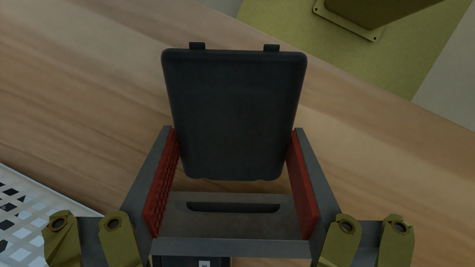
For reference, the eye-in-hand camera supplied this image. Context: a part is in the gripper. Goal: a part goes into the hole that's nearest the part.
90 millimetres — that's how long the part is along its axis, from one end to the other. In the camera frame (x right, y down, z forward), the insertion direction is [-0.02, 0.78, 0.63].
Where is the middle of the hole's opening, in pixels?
[233, 207]
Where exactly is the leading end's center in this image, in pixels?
[232, 178]
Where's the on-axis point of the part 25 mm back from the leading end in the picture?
[232, 152]
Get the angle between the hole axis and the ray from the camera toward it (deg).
34
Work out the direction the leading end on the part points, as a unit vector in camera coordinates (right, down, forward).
[-0.02, 0.74, 0.67]
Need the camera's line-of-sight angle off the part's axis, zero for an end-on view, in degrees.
37
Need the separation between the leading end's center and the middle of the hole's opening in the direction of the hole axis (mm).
21.7
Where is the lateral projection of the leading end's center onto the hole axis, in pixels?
[233, 188]
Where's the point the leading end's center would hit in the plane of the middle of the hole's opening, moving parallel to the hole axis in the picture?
[232, 198]
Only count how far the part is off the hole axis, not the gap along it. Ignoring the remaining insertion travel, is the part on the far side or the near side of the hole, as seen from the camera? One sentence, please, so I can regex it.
It is on the far side.
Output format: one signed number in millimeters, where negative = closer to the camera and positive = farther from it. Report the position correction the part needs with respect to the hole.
-7.9
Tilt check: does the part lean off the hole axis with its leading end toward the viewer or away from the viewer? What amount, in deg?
3 degrees away
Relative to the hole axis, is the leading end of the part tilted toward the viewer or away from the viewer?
Away
